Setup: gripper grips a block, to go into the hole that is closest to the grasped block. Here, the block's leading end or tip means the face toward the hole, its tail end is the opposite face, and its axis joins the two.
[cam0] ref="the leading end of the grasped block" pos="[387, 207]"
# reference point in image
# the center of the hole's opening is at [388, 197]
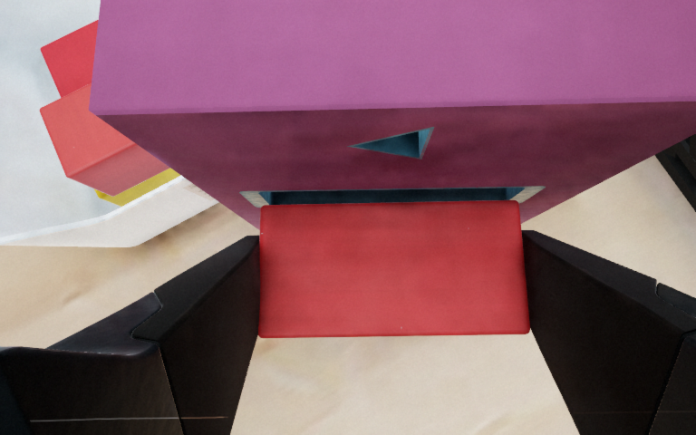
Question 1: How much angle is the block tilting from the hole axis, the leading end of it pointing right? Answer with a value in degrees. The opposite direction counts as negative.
-0.4
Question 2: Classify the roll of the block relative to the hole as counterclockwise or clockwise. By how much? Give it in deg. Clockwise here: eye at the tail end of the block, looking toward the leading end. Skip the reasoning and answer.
Clockwise, 1.0°
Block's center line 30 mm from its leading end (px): [391, 332]
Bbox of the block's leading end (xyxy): [259, 198, 520, 216]
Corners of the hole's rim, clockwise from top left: [257, 192], [526, 187], [505, 202], [271, 206]
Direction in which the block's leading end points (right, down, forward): [-0.02, -0.98, 0.19]
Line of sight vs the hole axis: 76.6°
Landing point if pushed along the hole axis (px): [386, 199]
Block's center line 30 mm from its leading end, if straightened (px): [390, 332]
